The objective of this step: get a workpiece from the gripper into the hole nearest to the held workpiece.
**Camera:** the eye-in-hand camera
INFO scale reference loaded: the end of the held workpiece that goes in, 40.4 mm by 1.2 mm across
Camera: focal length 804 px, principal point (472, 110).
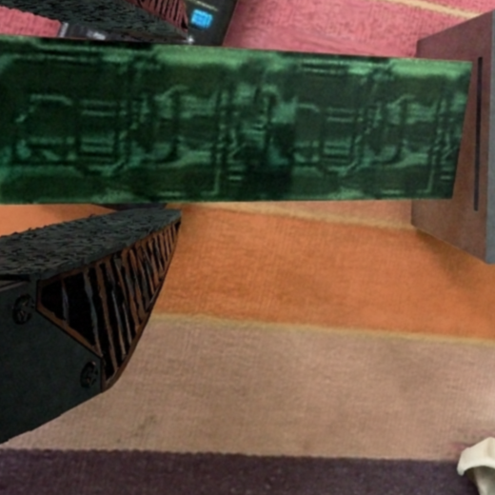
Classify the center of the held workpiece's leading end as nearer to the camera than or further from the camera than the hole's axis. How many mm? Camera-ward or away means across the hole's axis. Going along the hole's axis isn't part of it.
0 mm
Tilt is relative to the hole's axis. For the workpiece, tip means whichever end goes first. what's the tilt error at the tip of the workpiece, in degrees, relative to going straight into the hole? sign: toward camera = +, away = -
-5°
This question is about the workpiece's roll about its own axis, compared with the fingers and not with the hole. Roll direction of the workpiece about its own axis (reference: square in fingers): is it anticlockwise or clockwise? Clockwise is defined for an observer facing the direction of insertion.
Clockwise
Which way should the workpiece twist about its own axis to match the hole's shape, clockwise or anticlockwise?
Anticlockwise
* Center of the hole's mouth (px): (478, 133)
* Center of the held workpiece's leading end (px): (461, 131)
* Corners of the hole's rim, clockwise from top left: (477, 57), (482, 56), (478, 211), (473, 210)
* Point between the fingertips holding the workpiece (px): (169, 124)
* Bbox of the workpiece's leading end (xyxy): [451, 61, 473, 199]
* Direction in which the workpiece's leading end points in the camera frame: [0.92, 0.03, 0.38]
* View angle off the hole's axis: 72°
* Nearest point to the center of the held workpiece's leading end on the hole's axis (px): (461, 133)
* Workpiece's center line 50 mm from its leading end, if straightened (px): (277, 126)
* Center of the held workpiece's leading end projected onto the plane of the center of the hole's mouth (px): (478, 132)
